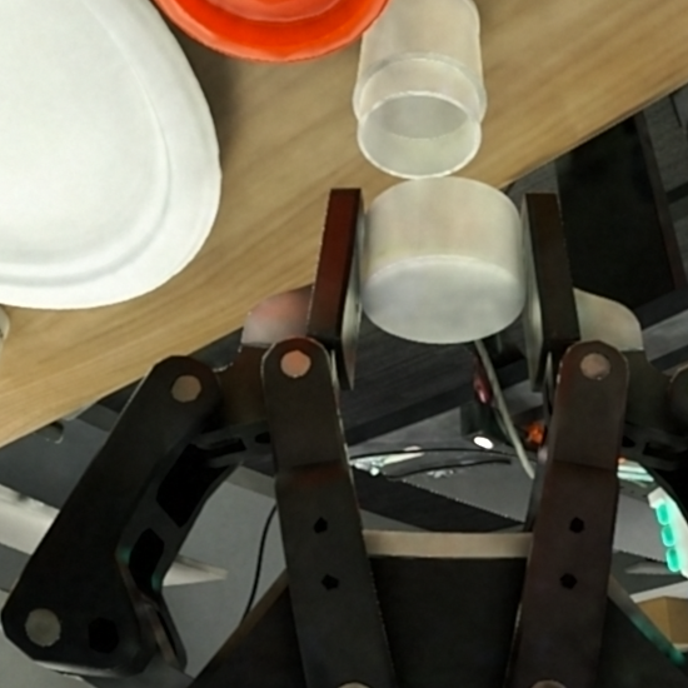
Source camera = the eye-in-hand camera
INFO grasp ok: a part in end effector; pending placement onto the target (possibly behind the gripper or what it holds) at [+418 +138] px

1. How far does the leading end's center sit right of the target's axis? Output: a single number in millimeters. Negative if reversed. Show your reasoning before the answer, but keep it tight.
Leading end at [442, 226], target at [418, 138]
Gap along the axis ≈ 29.2 mm
Pushed straight on, it lands at [442, 128]
Its miss has a component of 23.2 px right
Scale that way ≈ 4.22 px/mm
Offset = 23.2 / 4.22 = 5.5 mm
Final answer: +5.5

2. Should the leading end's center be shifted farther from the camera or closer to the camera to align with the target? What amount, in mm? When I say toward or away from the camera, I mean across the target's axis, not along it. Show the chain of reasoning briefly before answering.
Leading end at [442, 226], target at [418, 138]
Gap along the axis ≈ 29.2 mm
Pushed straight on, it lands at [442, 128]
Its miss has a component of 10.0 px closer to the camera
Scale that way ≈ 3.01 px/mm
Offset = 10.0 / 3.01 = 3.3 mm
Final answer: 3.3 mm farther

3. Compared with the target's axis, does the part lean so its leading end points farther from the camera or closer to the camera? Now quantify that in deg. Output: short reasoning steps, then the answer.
Leading end at [442, 226]
20 mm back along its center line: [442, 307]
If it were straight, that would be at [442, 306]
The difference has a component of 1.3 px farther from the camera
At about 2.76 px/mm, that's 1.3 / 2.76 = 0.5 mm
Its tail end leans asin(0.5 / 20) = 1° that way, so its leading end points closer to the camera
Final answer: 1 deg closer

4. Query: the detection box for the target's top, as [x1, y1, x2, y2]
[357, 91, 480, 180]

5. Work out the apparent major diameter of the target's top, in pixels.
124

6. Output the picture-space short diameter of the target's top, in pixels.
88

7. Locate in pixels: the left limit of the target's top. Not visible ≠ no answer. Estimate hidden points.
[356, 137]

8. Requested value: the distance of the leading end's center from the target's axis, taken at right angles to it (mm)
6.4
